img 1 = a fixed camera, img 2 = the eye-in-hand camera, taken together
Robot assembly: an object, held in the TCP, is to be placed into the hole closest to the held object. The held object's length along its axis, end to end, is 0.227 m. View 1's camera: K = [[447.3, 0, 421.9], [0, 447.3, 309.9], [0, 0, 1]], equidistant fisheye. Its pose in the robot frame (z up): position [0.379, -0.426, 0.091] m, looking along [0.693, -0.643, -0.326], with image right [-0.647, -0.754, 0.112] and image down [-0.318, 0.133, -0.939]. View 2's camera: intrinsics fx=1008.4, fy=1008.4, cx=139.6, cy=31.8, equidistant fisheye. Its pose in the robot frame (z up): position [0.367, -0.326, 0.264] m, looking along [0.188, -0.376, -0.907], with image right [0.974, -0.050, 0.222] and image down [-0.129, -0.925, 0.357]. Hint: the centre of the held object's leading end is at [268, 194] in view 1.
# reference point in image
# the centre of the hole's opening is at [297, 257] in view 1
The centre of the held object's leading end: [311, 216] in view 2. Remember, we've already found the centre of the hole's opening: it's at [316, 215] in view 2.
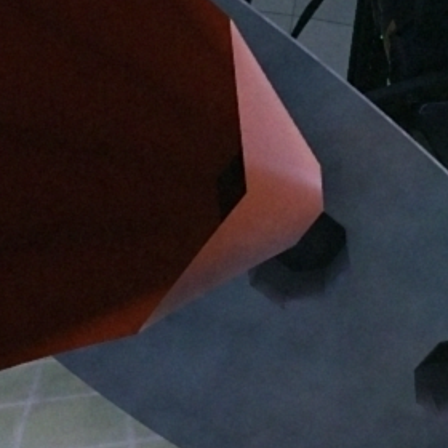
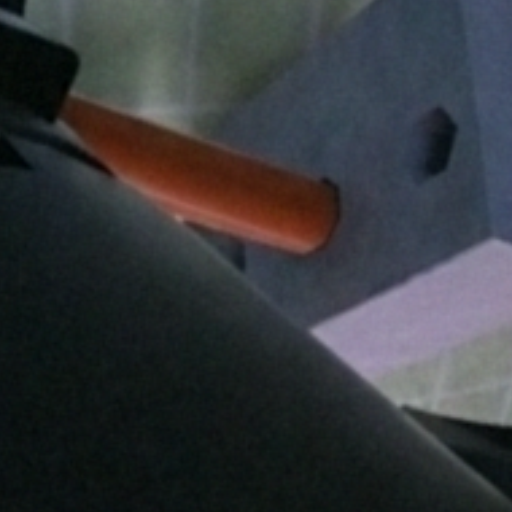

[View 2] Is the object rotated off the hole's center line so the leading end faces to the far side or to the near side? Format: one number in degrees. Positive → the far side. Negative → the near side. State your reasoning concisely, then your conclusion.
If it were straight, the object would be seen about 57° from end-on
It's seen about 48° from end-on
Its tail end leans 57 - 48 = 9° to the near side, so its leading end points to the far side
Final answer: 9
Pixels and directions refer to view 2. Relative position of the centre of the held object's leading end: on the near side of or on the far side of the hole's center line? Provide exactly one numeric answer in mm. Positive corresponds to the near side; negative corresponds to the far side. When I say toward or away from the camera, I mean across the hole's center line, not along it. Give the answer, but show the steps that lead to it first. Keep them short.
View 2: leading end at [311, 216], hole at [316, 215]
View 1: leading end at [268, 194], hole at [297, 257]
Let g be the gap along the axis, d the offset away from view 2's camera, and s the offset downward in view 2
s ≈ 0.5 mm
In view 2 it looks 1.0 mm out along the axis: 0.84 g + 0.55 d = 1.0
In view 1 it looks -7.8 mm out along the axis: 0.24 g + 0.78 d - 0.57 s = -7.8
Solving: g = 9.4 mm, d = -12.5 mm
Final answer: 12.5
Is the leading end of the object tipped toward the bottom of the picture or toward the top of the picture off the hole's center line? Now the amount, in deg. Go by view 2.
0 deg
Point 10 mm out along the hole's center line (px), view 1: [292, 273]
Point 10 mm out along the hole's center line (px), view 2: [283, 205]
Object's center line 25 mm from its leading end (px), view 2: [228, 189]
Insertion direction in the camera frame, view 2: [0.87, 0.34, 0.35]
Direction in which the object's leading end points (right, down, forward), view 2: [0.81, 0.33, 0.48]
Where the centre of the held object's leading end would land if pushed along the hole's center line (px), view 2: [343, 226]
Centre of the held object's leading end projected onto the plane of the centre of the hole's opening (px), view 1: [276, 188]
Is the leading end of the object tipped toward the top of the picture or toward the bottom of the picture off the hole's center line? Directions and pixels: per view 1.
Down
